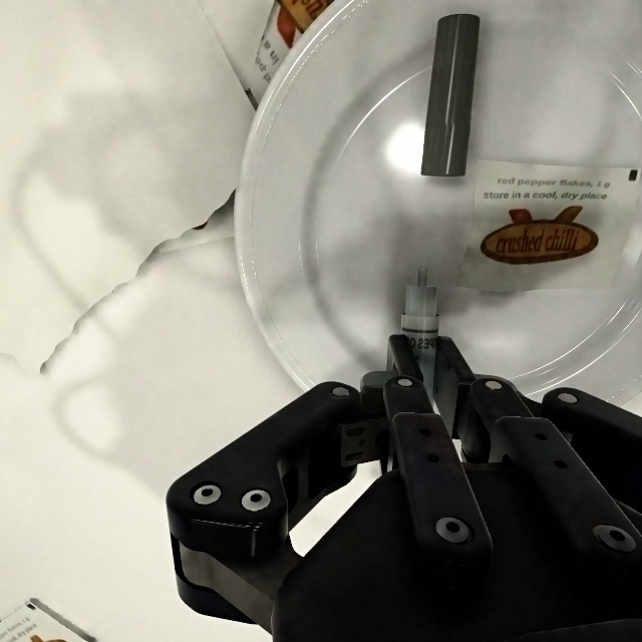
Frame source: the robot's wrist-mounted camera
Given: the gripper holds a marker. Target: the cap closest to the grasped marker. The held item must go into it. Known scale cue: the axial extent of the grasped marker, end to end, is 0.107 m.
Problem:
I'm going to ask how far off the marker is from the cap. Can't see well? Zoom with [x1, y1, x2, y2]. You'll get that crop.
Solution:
[310, 150, 570, 410]
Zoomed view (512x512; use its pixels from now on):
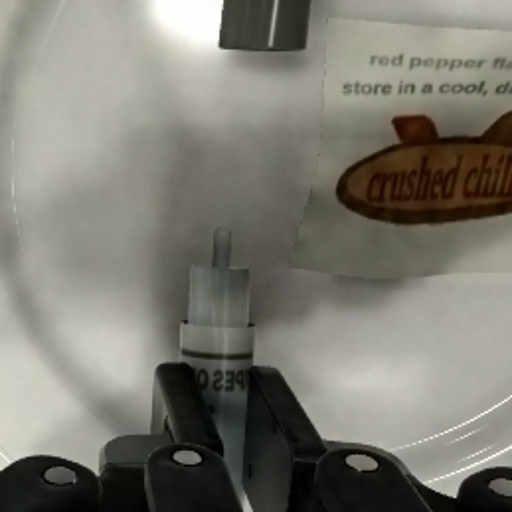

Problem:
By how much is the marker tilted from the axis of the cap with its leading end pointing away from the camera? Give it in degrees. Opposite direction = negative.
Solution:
13

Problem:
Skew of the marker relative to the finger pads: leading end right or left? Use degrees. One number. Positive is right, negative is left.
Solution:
0

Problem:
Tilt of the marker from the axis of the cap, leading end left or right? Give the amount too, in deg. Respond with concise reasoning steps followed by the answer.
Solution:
Leading end at (223, 226)
30 mm back along its center line: (214, 381)
If it were straight, that would be at (209, 371)
The difference has a component of 6.5 px right
At about 5.16 px/mm, that's 6.5 / 5.16 = 1.3 mm
Its tail end leans asin(1.3 / 30) = 2° that way, so its leading end points left
Final answer: 2 degrees left
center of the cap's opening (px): (261, 49)
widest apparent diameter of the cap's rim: 70 px
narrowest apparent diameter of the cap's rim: 3 px
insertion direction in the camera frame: [0.01, -0.94, -0.35]
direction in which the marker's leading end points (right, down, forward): [0.02, -0.99, -0.13]
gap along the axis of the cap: 32.1 mm
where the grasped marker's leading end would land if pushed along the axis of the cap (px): (239, 48)
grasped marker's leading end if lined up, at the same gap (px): (243, 229)
